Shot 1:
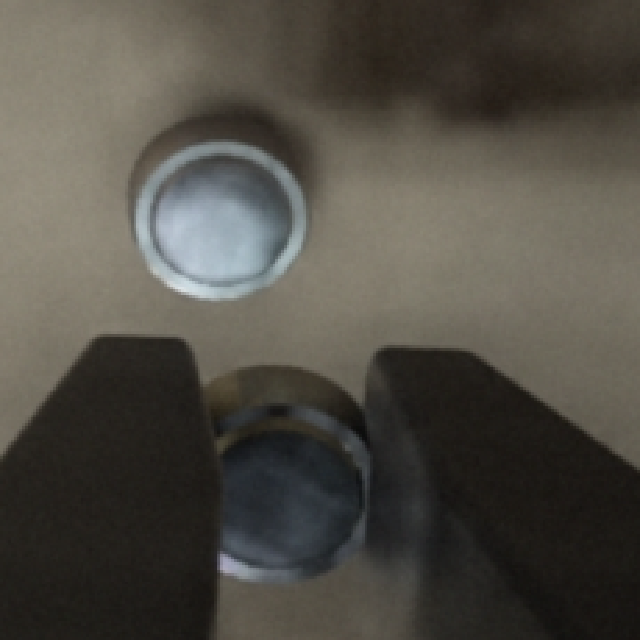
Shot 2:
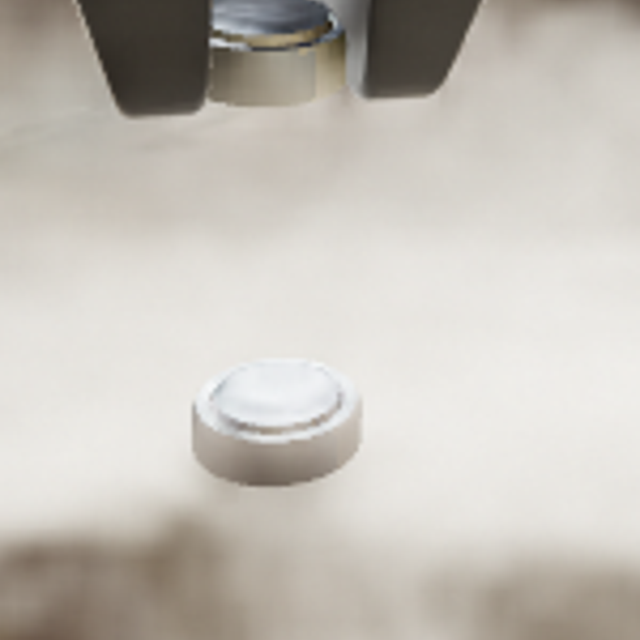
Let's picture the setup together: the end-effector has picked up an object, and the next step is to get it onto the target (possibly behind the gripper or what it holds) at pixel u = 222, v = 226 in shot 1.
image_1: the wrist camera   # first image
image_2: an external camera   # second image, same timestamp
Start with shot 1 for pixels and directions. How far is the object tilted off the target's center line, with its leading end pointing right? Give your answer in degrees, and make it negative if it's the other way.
1
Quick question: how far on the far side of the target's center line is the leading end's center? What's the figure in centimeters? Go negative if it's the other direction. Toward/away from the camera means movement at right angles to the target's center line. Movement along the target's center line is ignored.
0.19
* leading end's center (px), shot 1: (270, 454)
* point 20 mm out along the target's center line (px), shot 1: (271, 448)
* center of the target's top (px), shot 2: (277, 387)
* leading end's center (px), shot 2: (262, 75)
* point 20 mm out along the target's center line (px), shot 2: (277, 39)
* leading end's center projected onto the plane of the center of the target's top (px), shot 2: (263, 371)
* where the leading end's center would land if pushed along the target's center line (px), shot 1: (227, 261)
